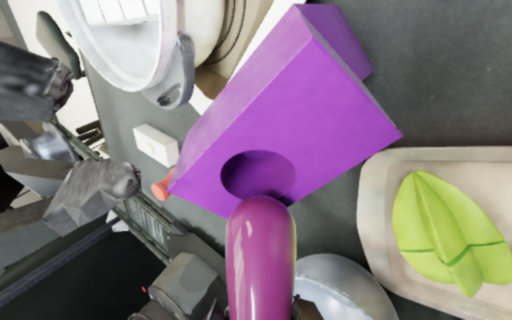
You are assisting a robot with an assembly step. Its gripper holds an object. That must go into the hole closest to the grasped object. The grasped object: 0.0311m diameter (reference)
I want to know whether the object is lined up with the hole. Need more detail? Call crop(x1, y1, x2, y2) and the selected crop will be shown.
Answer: crop(130, 70, 380, 320)
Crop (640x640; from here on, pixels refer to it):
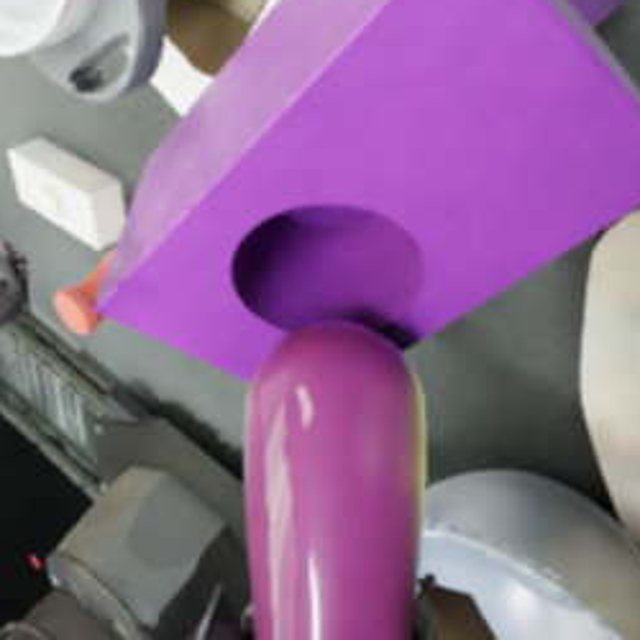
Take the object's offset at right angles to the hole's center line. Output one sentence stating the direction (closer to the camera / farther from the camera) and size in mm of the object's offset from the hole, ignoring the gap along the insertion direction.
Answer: The object is 11 mm farther from the camera.
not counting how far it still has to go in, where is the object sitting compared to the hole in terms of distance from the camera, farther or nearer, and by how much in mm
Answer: farther, 11 mm
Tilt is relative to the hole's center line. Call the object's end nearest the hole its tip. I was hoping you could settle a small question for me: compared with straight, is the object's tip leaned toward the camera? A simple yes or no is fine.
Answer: Yes
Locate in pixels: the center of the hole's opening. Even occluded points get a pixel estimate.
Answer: (328, 278)
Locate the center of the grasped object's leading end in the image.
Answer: (335, 325)
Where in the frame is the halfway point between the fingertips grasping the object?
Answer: (334, 617)
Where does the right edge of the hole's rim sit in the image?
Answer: (426, 277)
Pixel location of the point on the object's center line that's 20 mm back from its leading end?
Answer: (334, 437)
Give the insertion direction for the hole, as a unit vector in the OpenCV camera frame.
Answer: [0.01, -0.68, 0.73]
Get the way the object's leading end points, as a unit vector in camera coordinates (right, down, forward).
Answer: [0.01, -0.89, 0.46]
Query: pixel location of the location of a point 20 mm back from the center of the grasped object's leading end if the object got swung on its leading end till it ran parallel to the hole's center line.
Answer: (336, 423)
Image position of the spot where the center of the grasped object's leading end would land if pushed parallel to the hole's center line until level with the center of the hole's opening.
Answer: (335, 317)
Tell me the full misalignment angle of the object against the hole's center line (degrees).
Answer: 20°
